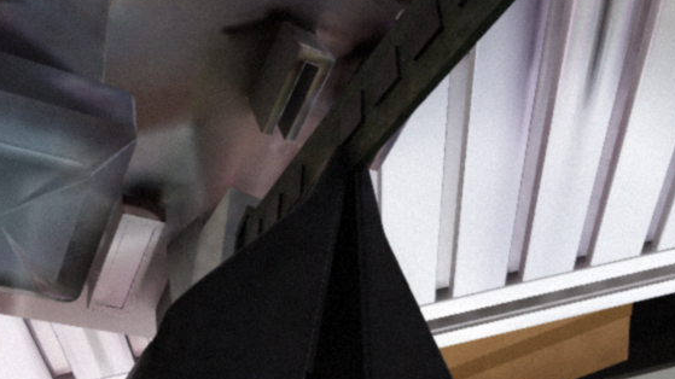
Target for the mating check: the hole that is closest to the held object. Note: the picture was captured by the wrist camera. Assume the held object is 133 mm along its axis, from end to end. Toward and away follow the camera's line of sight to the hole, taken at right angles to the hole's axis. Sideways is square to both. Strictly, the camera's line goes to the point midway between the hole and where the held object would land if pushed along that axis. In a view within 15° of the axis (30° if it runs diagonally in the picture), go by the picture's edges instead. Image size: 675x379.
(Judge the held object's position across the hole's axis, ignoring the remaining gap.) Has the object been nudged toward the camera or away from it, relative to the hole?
Toward it

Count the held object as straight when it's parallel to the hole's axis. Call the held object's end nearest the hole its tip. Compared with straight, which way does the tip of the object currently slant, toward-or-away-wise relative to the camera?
Away from the camera

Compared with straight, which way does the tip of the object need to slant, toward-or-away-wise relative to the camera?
Toward the camera
